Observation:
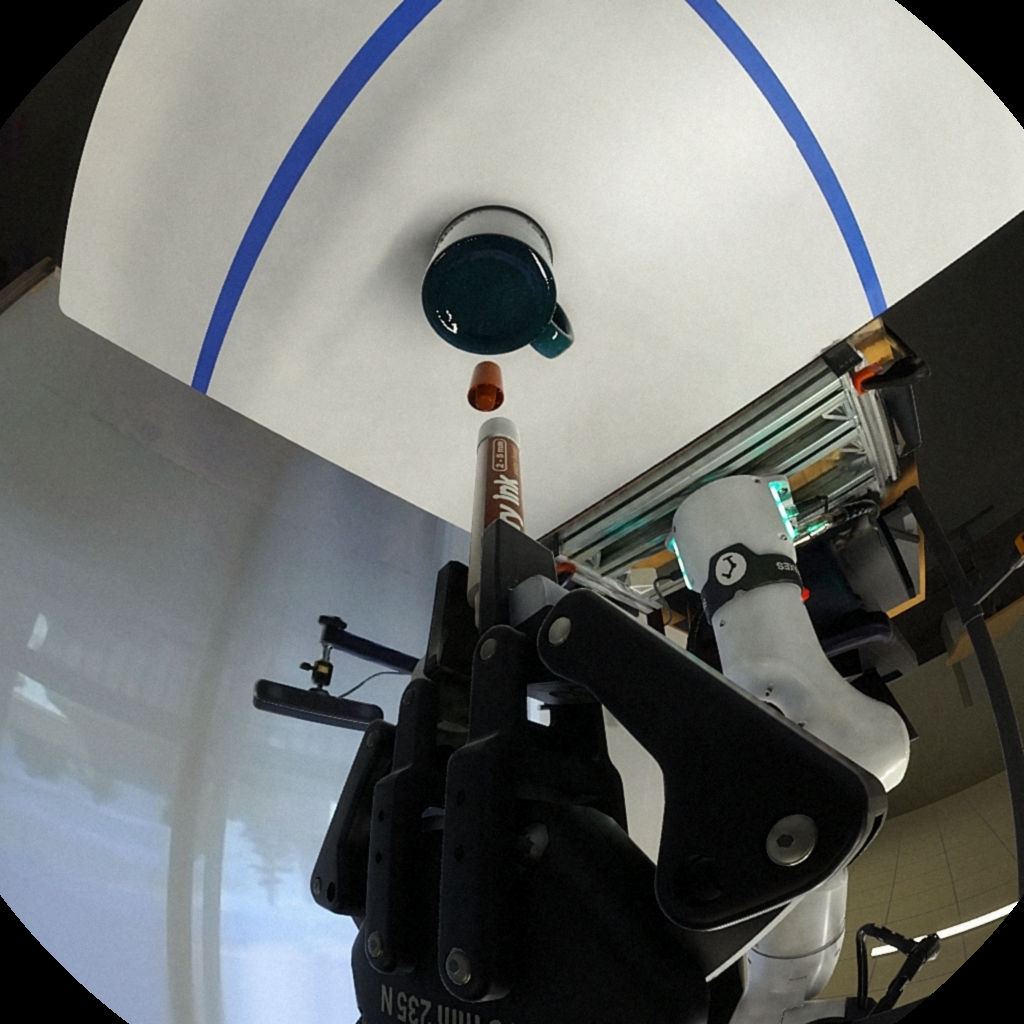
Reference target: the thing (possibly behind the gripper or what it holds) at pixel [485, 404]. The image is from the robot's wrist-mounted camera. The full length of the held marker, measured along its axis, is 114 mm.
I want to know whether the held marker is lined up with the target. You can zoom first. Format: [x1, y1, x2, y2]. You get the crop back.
[420, 380, 570, 530]
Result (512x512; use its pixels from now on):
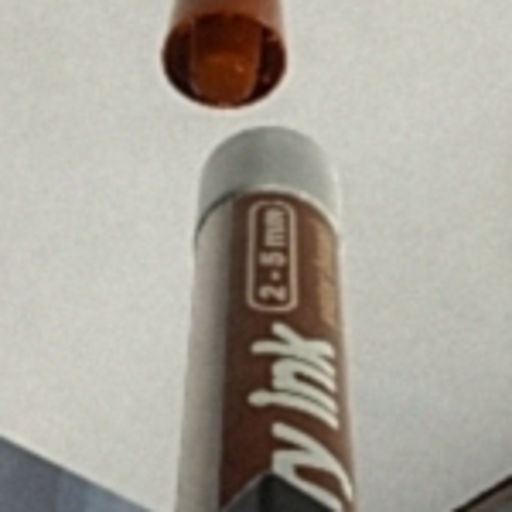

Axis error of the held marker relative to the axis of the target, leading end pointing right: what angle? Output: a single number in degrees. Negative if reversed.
0

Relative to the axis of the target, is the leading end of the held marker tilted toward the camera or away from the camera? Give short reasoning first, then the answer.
Leading end at (268, 187)
50 mm back along its center line: (266, 424)
If it were straight, that would be at (260, 499)
The difference has a component of 66.1 px toward the camera
At about 6.0 px/mm, that's 66.1 / 6.0 = 11.0 mm
Its back end leans asin(11.0 / 50) = 13° that way, so its leading end points away from the camera
Answer: away
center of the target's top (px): (222, 83)
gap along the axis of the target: 22.0 mm
